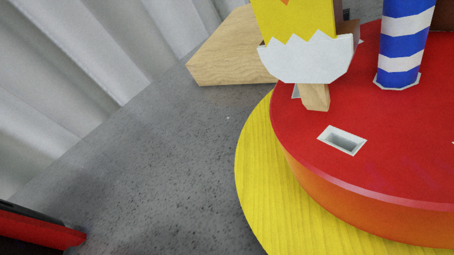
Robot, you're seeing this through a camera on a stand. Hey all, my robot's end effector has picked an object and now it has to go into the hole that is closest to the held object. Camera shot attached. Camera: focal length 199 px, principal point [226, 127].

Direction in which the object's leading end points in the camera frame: [0.44, 0.63, 0.64]
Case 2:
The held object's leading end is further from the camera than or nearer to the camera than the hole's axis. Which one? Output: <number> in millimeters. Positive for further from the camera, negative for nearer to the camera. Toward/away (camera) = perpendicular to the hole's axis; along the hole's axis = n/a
+7.8
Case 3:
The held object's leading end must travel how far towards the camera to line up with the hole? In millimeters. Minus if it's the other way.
+7.8
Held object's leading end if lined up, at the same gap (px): [338, 123]
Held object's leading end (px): [317, 109]
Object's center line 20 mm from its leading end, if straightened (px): [308, 65]
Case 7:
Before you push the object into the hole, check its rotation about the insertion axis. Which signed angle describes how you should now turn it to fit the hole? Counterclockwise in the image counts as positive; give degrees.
-17°
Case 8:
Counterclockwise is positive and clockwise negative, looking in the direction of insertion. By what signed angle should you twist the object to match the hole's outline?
-17°
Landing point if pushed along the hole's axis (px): [320, 125]
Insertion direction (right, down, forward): [0.43, 0.63, 0.64]
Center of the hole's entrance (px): [340, 139]
